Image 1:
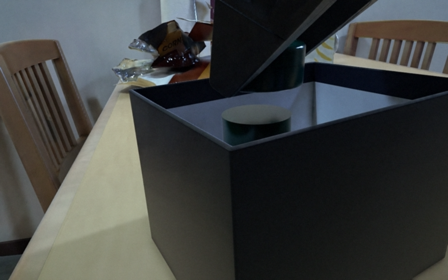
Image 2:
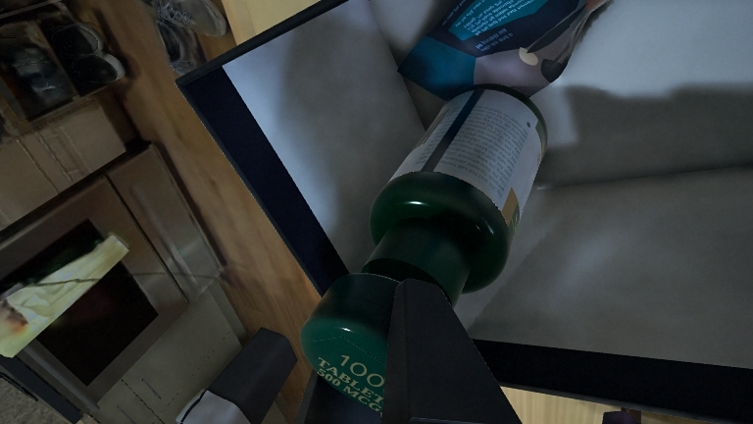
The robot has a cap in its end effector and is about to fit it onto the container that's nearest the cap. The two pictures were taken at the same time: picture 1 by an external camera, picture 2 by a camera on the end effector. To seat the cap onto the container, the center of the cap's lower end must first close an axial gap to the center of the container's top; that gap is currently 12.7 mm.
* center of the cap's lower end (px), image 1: [256, 83]
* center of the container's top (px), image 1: [256, 113]
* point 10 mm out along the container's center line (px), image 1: [256, 91]
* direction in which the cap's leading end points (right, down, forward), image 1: [0.02, 0.94, 0.35]
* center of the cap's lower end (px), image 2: [390, 321]
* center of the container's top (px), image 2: [404, 295]
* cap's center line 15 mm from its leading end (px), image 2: [367, 366]
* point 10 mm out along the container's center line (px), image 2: [391, 320]
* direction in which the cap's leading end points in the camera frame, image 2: [0.42, -0.61, 0.67]
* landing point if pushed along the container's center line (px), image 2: [407, 288]
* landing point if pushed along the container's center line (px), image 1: [257, 111]
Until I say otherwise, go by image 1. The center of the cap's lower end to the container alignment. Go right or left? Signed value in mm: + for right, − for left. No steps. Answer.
0
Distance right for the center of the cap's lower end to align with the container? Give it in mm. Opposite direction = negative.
0
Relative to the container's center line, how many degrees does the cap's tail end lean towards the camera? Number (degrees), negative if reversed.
-1
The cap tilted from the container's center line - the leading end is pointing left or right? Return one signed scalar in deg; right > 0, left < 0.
-1
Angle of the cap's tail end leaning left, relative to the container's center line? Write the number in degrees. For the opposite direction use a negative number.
-1
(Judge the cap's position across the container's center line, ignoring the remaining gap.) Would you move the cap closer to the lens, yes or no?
Yes
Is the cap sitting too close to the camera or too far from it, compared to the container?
Too far
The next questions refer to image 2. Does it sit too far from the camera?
No.
